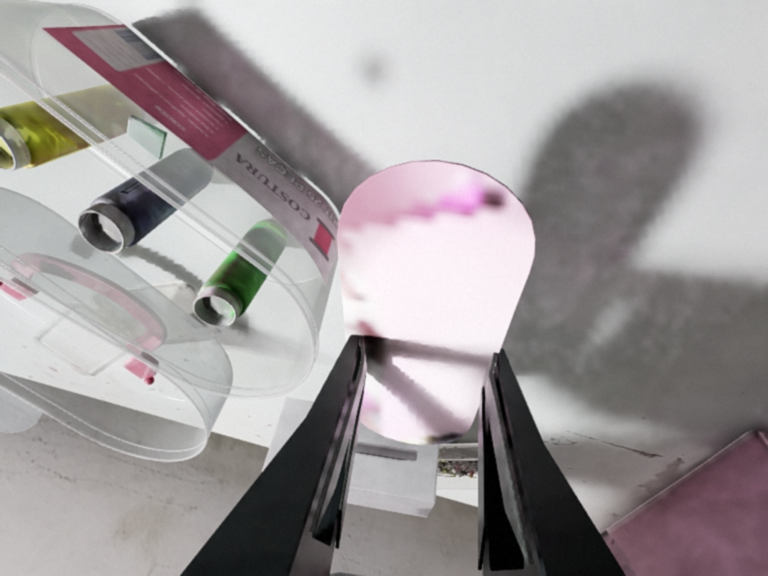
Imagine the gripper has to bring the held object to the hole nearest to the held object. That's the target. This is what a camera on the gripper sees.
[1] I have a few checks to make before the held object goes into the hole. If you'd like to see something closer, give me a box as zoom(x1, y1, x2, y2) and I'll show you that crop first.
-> zoom(130, 110, 570, 550)
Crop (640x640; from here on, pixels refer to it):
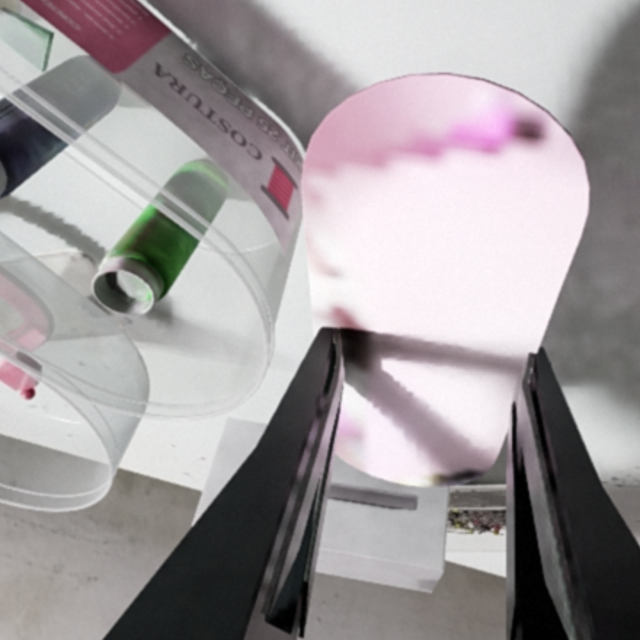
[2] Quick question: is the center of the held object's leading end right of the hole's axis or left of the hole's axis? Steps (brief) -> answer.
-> Leading end at [402, 482], hole at [343, 492]
Gap along the axis ≈ 26.6 mm
Pushed straight in, it lands at [397, 508]
Its miss has a component of 54.9 px right
Scale that way ≈ 2.95 px/mm
Offset = 54.9 / 2.95 = 18.6 mm
So: right
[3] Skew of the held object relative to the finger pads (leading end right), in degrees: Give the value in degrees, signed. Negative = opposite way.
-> 0
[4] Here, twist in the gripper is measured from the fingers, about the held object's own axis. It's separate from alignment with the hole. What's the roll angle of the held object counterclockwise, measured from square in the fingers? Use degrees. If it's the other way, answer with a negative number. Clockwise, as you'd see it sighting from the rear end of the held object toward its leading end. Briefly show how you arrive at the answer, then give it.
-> Across its leading end, its midline runs from [375, 477] to [429, 487]
Square in the fingers, that would run from [375, 479] to [429, 486]
So it's rolled about 3° clockwise
So: -3
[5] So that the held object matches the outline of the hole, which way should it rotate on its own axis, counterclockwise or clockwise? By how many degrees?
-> 2° counterclockwise
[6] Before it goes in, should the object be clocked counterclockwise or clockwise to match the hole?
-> counterclockwise
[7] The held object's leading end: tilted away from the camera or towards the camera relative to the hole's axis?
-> towards
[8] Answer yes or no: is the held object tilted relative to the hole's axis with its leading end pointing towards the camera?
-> yes
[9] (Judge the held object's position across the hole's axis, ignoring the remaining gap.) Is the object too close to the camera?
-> Yes.
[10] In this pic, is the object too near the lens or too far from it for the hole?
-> Too near
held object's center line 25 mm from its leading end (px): [407, 441]
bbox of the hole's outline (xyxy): [269, 472, 418, 510]
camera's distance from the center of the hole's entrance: 21.3 cm
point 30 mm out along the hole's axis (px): [341, 461]
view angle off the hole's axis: 17°
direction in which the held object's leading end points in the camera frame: [-0.02, 0.71, 0.70]
